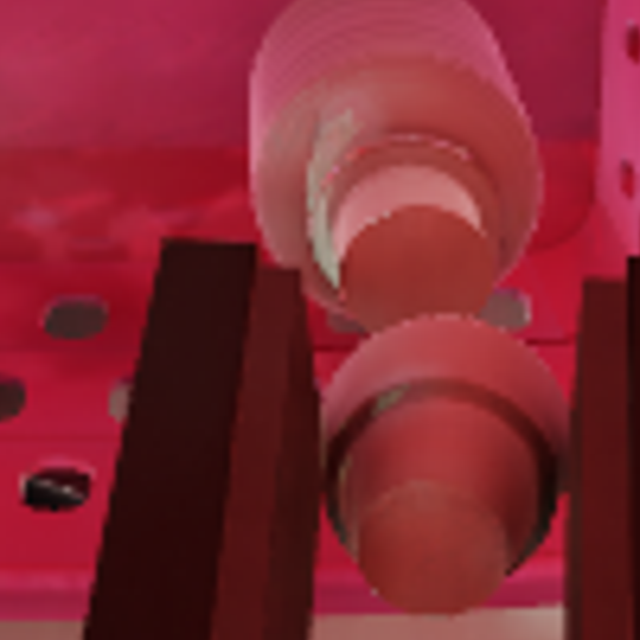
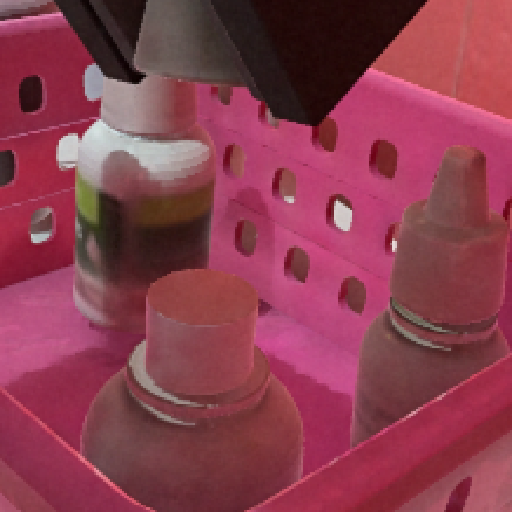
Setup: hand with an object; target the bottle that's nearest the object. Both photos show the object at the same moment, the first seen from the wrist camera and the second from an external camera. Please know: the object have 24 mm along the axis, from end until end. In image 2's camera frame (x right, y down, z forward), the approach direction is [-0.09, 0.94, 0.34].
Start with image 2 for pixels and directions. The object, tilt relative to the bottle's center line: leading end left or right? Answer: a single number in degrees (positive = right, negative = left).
-3

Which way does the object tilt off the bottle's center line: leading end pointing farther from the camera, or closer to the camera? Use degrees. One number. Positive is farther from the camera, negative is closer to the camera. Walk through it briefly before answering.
If it were straight, the object would be seen about 71° from end-on
It's seen about 84° from end-on
Its back end leans 84 - 71 = 13° farther from the camera, so its leading end points closer to the camera
Answer: -13
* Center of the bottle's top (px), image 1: [416, 276]
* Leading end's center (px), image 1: [445, 434]
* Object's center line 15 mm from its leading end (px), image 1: [438, 503]
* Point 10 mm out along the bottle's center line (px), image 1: [426, 324]
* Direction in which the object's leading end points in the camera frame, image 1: [-0.03, -0.07, 1.00]
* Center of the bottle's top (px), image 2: [203, 295]
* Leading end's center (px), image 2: [215, 77]
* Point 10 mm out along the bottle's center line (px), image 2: [207, 225]
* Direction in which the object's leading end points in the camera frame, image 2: [-0.12, 0.99, 0.11]
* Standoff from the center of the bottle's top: 29.7 mm
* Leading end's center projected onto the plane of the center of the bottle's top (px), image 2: [202, 294]
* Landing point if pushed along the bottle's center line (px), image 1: [413, 275]
